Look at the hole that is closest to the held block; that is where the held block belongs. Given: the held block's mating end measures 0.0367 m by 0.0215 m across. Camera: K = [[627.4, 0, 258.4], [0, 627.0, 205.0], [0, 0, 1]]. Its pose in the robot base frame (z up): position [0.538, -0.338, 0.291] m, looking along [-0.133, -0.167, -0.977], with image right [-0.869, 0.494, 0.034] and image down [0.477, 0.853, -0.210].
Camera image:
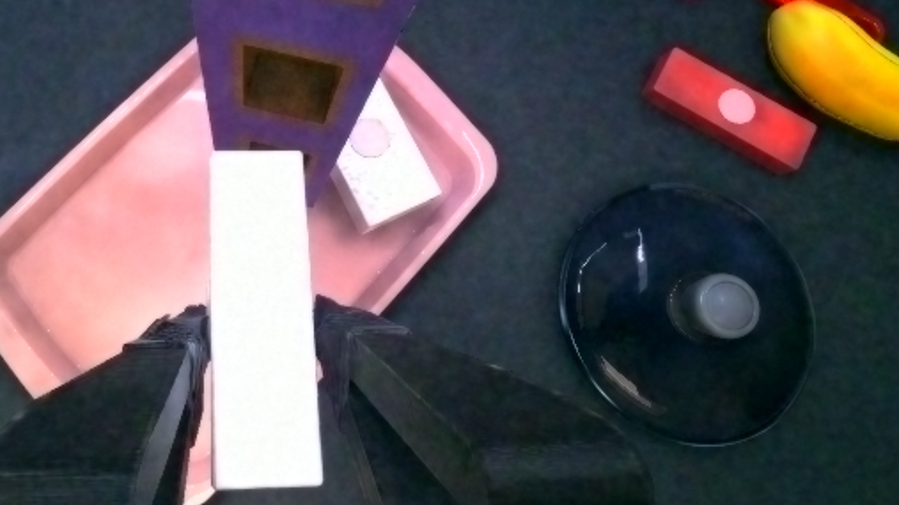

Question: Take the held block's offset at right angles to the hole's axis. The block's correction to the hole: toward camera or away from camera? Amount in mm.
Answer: Away from camera, 1.9 mm.
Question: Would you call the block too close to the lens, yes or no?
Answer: Yes
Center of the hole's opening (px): (288, 88)
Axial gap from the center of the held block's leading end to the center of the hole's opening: 27.4 mm
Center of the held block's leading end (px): (253, 180)
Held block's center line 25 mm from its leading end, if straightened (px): (229, 275)
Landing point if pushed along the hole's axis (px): (277, 83)
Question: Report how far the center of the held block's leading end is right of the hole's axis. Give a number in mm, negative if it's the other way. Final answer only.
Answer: -3.1
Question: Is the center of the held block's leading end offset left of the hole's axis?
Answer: Yes
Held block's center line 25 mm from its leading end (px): (256, 276)
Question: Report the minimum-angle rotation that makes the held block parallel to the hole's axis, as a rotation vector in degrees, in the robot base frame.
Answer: [-6, 6, -15]
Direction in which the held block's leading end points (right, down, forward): [-0.03, -0.94, 0.35]
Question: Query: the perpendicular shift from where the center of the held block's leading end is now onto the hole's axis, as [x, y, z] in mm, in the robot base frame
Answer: [-2.2, 2.1, -1.9]
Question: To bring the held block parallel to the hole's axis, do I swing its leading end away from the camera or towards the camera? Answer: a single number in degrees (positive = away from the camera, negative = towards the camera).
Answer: -9.2
